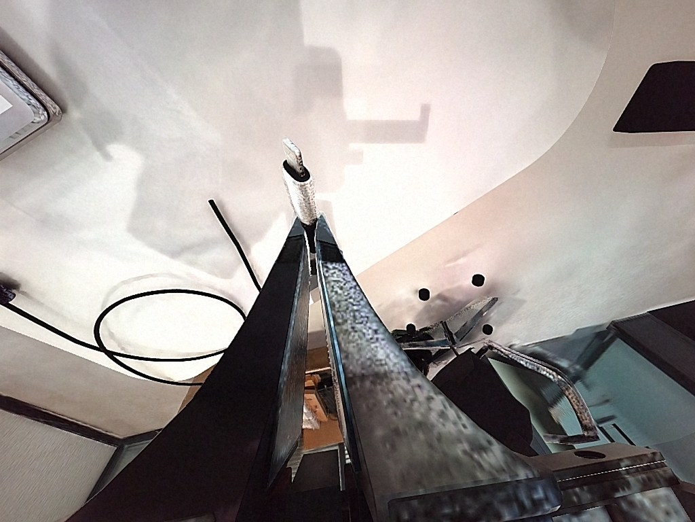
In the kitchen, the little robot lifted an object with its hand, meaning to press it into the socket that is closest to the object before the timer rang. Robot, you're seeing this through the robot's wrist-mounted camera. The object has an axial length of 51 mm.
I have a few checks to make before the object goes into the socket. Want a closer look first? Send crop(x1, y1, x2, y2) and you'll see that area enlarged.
crop(280, 190, 390, 300)
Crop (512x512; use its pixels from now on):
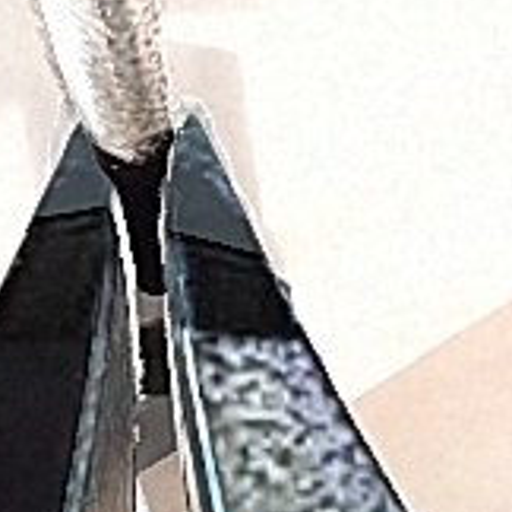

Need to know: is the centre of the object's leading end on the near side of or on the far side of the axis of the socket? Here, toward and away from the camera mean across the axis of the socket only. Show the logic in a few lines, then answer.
Leading end at [157, 276], socket at [156, 355]
Gap along the axis ≈ 27.9 mm
Pushed straight in, it lands at [180, 386]
Its miss has a component of 35.6 px to the near side
Scale that way ≈ 7.59 px/mm
Offset = 35.6 / 7.59 = 4.7 mm
So: near side

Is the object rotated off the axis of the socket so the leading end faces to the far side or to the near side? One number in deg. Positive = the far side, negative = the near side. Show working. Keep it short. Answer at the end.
If it were straight, the object would be seen about 29° from end-on
It's seen about 29° from end-on
Its back end leans 29 - 29 = 0°
So: 0

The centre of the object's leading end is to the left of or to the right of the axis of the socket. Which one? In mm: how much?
right, 2.0 mm
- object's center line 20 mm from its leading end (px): [129, 152]
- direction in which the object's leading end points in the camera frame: [-0.03, 0.43, 0.90]
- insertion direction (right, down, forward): [-0.04, 0.43, 0.90]
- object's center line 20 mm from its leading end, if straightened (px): [131, 154]
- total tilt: 1°
